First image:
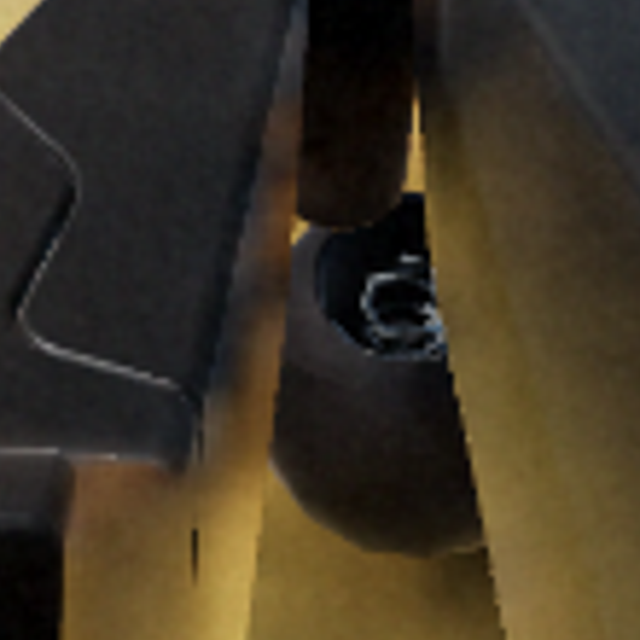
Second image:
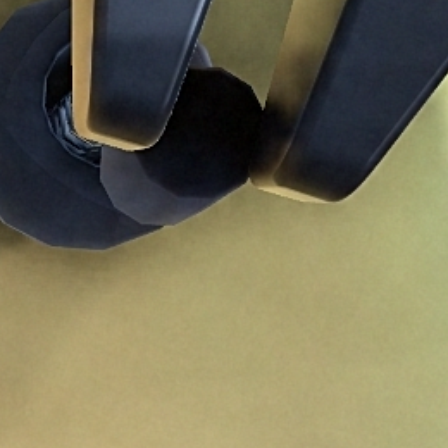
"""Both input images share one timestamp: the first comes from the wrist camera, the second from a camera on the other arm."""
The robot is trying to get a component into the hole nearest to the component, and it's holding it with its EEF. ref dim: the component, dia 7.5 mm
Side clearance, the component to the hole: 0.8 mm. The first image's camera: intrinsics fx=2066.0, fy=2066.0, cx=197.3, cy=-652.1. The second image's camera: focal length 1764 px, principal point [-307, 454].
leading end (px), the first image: [335, 177]
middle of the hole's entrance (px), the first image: [406, 278]
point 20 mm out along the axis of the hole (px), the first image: [399, 1]
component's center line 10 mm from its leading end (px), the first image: [347, 36]
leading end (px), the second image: [159, 166]
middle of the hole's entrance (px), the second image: [115, 96]
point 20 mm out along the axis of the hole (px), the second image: [215, 13]
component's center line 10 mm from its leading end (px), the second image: [191, 139]
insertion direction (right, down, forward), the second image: [-0.03, 0.02, 1.00]
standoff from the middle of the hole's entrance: 3 mm
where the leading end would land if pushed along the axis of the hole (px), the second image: [147, 174]
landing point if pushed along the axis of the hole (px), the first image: [337, 212]

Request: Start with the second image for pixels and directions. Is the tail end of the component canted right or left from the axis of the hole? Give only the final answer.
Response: left

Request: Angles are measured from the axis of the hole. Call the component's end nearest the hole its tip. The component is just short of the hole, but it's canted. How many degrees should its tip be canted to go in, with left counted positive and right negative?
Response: +6°

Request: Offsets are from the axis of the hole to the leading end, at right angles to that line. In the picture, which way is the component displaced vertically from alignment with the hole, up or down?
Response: Down

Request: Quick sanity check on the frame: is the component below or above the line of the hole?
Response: Below

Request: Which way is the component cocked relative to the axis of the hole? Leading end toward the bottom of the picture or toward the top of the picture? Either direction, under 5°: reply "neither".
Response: neither

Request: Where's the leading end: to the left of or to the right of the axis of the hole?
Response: right

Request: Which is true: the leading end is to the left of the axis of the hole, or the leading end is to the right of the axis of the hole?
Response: right
